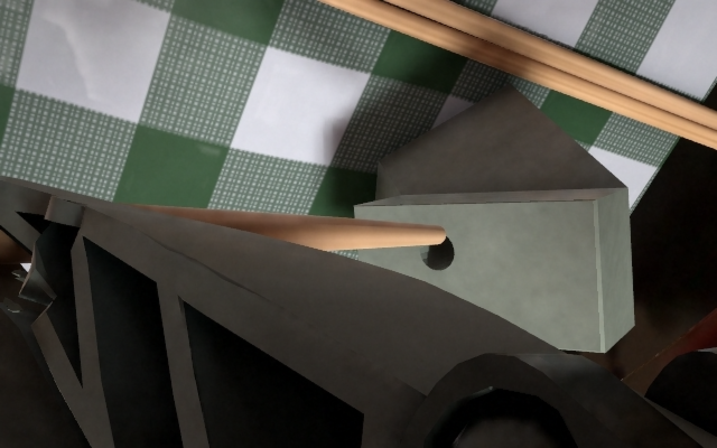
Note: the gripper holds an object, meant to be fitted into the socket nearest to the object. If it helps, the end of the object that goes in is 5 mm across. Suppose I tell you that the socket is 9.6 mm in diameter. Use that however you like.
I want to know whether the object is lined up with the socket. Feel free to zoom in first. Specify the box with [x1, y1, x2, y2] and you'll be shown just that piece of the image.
[320, 130, 510, 320]
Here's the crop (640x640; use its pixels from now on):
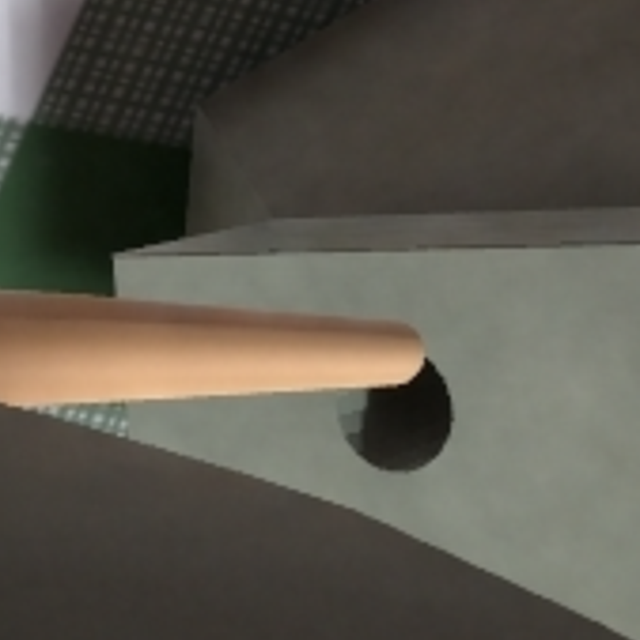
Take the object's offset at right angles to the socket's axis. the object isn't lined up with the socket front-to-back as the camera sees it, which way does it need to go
back, away from the camera
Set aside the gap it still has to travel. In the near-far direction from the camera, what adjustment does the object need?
Move it farther from the camera.
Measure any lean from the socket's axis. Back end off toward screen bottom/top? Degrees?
Toward screen top, 6°
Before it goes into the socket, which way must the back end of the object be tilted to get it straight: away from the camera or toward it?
The back end must be tilted 10° away from the camera.
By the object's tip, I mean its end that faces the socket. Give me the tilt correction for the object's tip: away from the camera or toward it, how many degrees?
Toward the camera, 10°
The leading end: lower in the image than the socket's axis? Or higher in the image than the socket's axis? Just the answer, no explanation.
higher
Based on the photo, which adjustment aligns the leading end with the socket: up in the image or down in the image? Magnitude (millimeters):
3.6 mm down
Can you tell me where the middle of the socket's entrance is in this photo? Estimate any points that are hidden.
(393, 408)
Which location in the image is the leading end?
(399, 352)
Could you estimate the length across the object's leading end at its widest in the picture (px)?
64
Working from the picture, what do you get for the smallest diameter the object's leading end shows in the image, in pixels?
60
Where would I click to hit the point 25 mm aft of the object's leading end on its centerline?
(253, 351)
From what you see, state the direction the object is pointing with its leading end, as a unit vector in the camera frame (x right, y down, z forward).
[0.44, 0.02, 0.90]
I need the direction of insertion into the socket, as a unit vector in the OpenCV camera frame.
[0.54, -0.14, 0.83]
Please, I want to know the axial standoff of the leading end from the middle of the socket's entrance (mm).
10.7
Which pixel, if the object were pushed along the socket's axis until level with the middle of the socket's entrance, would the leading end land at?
(468, 330)
